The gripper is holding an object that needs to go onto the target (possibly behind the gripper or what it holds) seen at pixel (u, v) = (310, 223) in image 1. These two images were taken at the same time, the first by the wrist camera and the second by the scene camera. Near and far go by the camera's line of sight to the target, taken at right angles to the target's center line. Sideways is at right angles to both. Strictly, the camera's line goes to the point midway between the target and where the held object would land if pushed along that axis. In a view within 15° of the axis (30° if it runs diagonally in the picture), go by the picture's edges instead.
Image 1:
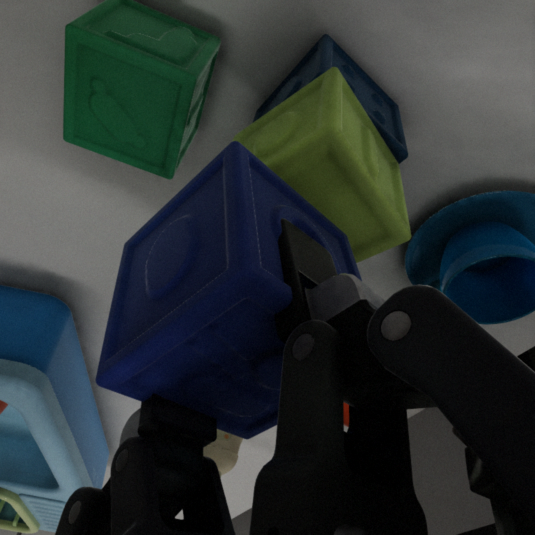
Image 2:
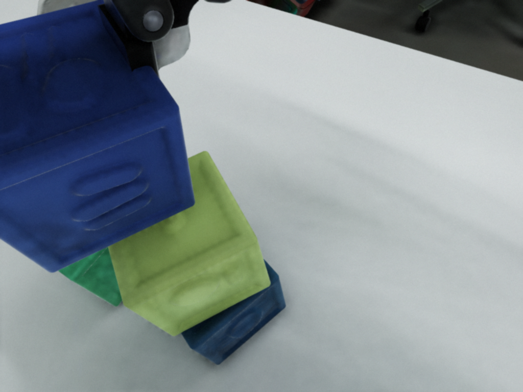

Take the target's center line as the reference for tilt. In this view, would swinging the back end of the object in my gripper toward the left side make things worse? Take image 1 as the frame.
No

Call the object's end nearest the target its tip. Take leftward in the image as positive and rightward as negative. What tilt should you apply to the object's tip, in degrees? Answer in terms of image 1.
-11.5°

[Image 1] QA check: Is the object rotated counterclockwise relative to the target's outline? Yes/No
Yes

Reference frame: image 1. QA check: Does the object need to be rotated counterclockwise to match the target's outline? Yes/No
No

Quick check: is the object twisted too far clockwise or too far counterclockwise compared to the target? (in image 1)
counterclockwise

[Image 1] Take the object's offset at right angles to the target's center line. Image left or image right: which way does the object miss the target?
Image left

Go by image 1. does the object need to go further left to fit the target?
no
